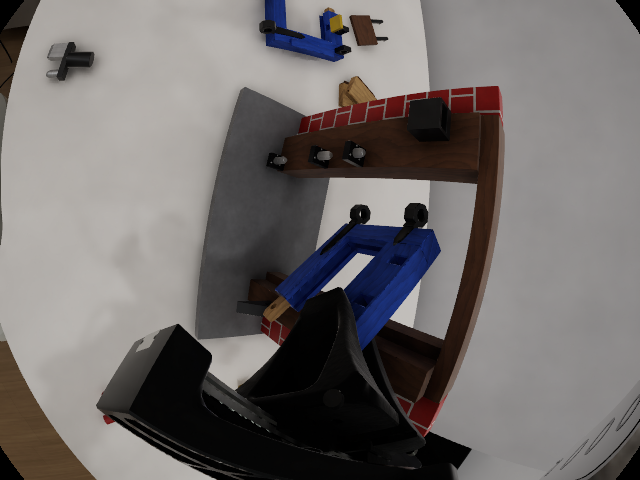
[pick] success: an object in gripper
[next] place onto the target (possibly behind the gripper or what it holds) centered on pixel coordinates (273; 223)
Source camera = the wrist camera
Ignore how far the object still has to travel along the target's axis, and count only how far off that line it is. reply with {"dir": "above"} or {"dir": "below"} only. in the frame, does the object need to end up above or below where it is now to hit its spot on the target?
{"dir": "above"}
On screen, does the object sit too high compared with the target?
No
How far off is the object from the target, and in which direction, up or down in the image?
20 mm down
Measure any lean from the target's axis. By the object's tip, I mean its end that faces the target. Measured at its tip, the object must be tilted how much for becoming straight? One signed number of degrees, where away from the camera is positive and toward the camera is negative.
-14°
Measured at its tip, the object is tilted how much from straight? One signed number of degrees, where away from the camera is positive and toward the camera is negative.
+14°
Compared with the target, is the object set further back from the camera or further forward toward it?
Further back
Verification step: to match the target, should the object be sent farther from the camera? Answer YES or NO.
NO
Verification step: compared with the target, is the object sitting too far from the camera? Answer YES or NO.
YES
